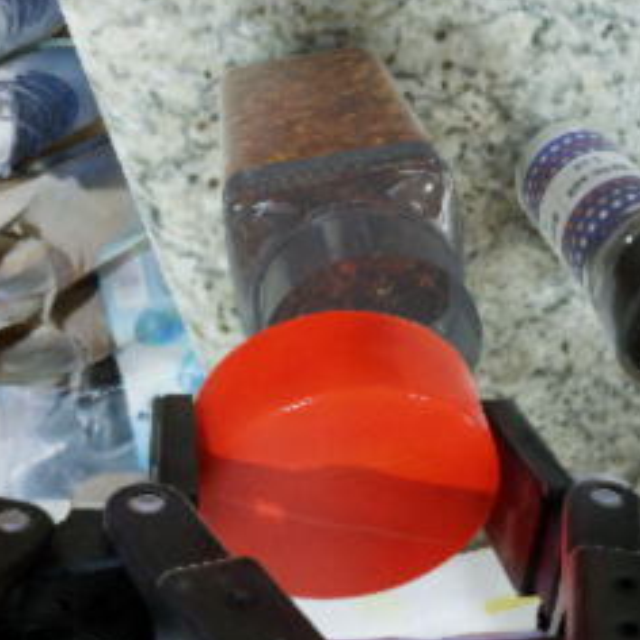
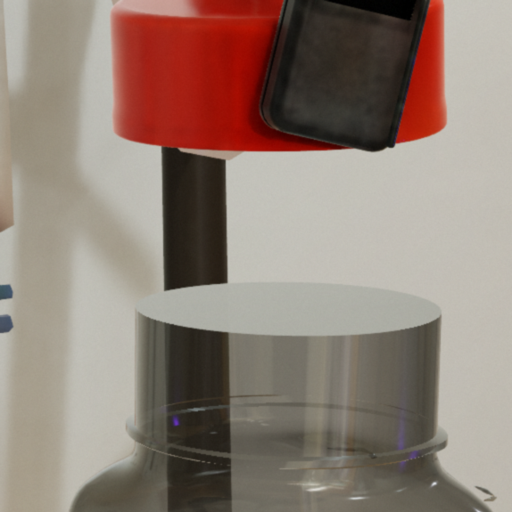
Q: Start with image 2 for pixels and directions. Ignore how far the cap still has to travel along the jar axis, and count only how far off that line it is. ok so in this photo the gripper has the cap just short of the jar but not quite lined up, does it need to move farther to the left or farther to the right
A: farther to the right

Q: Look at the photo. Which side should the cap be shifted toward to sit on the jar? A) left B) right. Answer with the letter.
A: B

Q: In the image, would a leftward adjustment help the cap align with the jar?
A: No

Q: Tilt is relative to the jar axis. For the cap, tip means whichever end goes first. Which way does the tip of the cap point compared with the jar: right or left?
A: Right

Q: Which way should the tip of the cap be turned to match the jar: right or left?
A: Left

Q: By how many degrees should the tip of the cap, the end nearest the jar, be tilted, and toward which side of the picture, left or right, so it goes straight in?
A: 3.0° to the left

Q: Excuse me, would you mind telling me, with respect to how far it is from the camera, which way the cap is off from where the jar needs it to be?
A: Too far from the camera

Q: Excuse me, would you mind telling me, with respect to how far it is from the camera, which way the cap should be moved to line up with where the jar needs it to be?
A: Nearer the camera

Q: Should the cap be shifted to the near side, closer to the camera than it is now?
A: Yes

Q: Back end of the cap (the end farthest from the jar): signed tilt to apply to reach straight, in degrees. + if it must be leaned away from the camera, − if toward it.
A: 1.9°

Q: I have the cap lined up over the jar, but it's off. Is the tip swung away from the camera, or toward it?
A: Away from the camera.

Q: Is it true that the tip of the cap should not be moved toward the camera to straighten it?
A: No
